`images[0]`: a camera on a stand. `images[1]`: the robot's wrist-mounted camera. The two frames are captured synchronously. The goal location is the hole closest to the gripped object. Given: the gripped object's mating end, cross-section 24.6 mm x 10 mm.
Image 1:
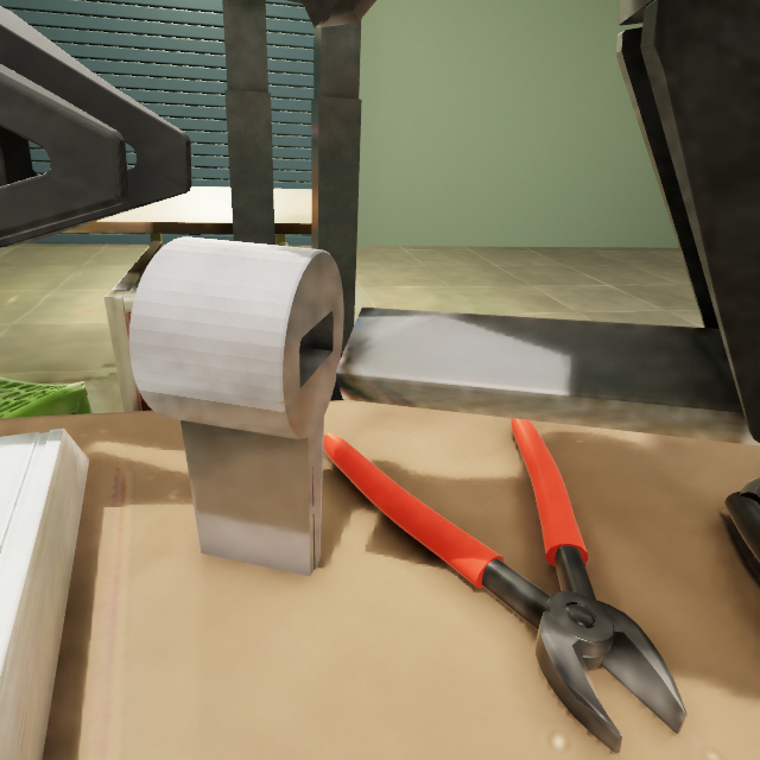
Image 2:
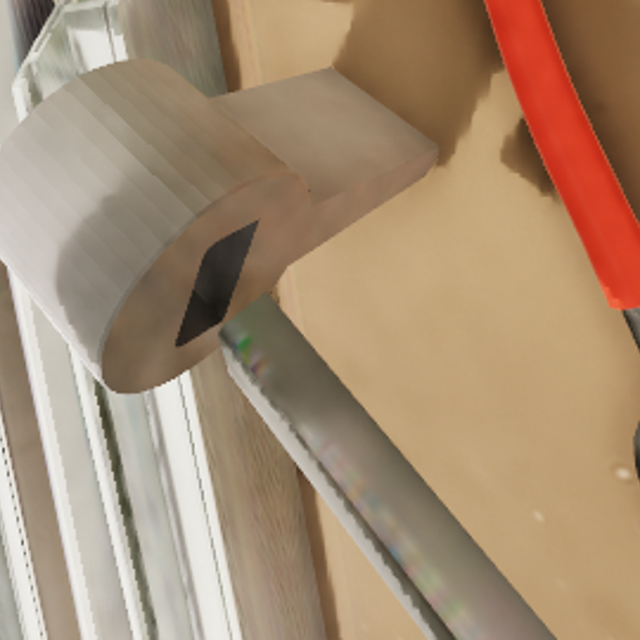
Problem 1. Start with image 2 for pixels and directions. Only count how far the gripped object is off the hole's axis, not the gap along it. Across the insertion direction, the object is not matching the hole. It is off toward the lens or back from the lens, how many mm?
Back from the lens, 1.0 mm.
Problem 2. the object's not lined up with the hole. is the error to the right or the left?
to the left
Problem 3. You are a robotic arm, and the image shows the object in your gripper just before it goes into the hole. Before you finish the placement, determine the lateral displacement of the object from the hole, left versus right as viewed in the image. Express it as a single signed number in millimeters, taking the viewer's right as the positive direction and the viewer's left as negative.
-2.0 mm
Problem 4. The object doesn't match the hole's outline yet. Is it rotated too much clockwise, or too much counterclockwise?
It's rotated too much counterclockwise.
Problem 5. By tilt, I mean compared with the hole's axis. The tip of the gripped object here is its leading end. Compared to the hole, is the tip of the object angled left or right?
Right.
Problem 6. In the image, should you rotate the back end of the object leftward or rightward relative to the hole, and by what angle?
Rightward, 5°
